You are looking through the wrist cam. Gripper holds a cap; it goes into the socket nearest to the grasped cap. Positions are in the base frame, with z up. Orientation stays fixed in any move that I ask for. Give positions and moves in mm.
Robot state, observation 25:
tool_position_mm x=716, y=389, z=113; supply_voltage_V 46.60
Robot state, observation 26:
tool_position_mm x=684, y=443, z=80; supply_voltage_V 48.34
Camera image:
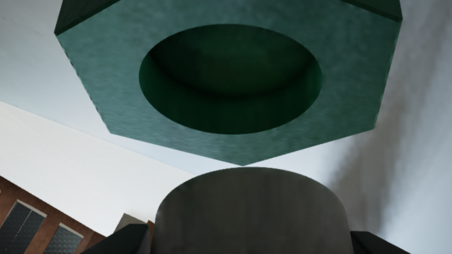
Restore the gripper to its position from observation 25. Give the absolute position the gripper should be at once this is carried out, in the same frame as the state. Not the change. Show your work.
Now at x=684, y=443, z=80
Move by x=32, y=-54, z=33
x: 684 + 32 = 716
y: 443 - 54 = 389
z: 80 + 33 = 113
Final answer: x=716, y=389, z=113
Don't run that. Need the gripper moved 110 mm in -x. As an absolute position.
x=574, y=443, z=80
